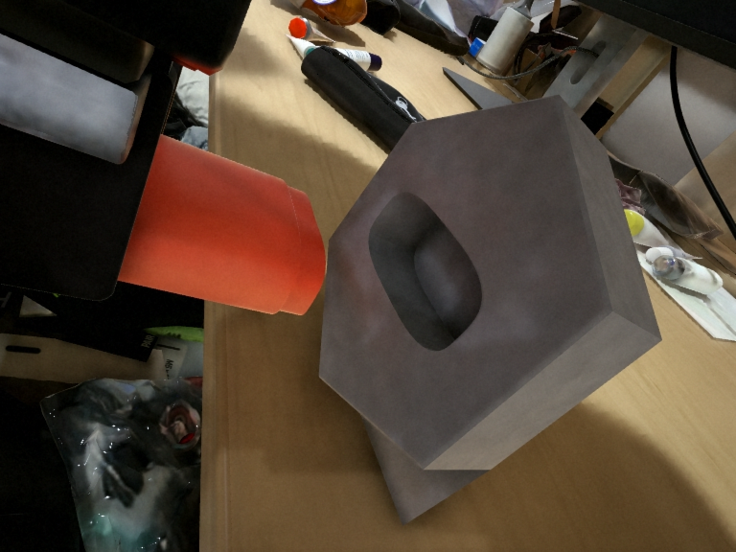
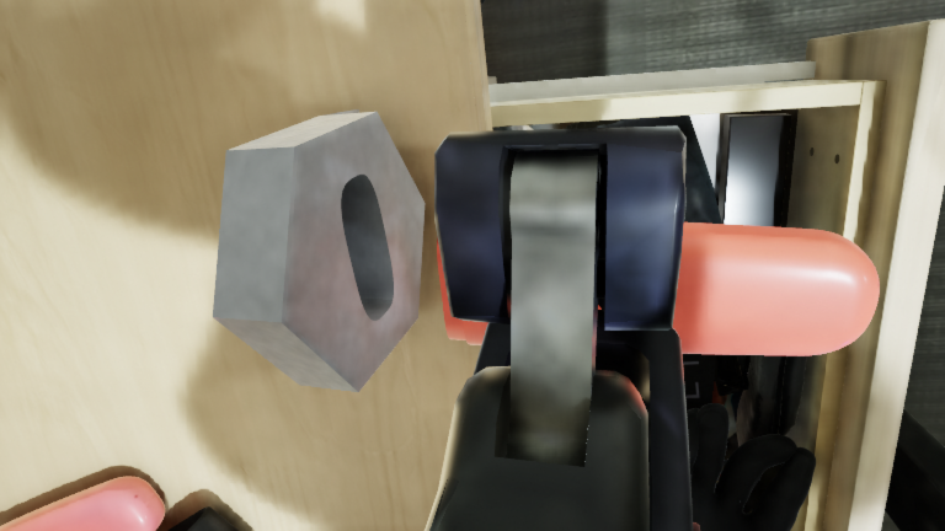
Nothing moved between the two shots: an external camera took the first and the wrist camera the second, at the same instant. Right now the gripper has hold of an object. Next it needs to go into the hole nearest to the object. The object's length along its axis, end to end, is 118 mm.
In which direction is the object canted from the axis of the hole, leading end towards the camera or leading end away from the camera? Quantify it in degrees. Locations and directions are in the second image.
towards, 6°
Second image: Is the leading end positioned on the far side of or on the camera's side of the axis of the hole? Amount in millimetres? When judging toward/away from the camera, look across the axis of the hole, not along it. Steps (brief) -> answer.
The second image: leading end at x=448, y=281, hole at x=369, y=249
The first image: leading end at x=300, y=246, hole at x=414, y=261
Let g be the gap along the axis, d the offset away from the second image's camera, and s the offset downward in the second image
s ≈ 8.8 mm
In the second image it looks 25.0 mm out along the axis: 0.86 g + 0.51 d - 0.02 s = 25.0
In the first image it looks 8.1 mm across the axis (down is positive): 0.65 d - 0.76 s = 8.1
Solving: g = 15.8 mm, d = 22.8 mm
=> far side, 22.8 mm
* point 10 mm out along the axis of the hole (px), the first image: x=380, y=246
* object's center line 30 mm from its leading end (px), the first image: x=168, y=206
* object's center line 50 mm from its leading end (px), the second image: x=609, y=286
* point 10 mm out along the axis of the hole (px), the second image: x=400, y=250
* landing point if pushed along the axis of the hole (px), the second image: x=405, y=279
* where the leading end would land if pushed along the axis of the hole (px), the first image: x=350, y=265
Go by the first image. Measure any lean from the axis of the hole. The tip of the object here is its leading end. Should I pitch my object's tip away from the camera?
Yes.
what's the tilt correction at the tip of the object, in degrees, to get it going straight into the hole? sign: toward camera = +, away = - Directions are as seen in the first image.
-5°
